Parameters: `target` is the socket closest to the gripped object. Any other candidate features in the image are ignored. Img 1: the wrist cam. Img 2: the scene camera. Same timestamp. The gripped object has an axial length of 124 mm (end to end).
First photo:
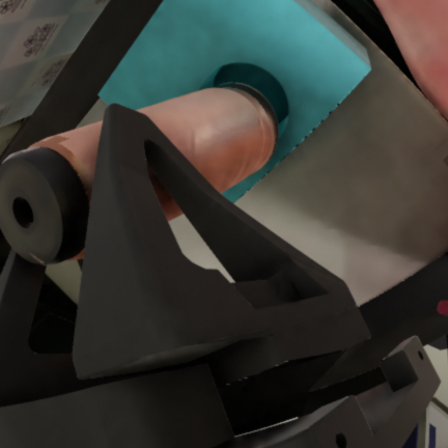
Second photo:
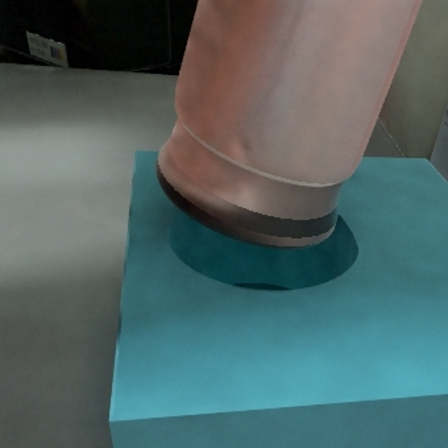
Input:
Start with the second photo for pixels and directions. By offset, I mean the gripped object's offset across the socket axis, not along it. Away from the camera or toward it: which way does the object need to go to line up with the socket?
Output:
toward
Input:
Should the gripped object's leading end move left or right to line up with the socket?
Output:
Right
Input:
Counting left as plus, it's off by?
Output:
5.0 mm
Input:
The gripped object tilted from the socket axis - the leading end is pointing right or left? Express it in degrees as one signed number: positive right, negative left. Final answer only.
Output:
-15
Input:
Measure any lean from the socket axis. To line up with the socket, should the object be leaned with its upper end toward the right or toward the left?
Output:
Its upper end should be leaned toward the left.
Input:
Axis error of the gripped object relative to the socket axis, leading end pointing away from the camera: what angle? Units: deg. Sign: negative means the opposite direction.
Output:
-1
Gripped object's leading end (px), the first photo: [234, 130]
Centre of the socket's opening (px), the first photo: [240, 110]
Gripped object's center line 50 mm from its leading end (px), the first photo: [179, 153]
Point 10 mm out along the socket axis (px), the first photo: [235, 117]
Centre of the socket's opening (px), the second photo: [265, 233]
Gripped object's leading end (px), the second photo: [247, 197]
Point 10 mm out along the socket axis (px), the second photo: [267, 197]
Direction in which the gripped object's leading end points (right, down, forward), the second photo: [-0.36, 0.75, 0.55]
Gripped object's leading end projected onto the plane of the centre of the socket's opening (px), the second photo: [246, 220]
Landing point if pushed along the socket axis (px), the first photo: [237, 125]
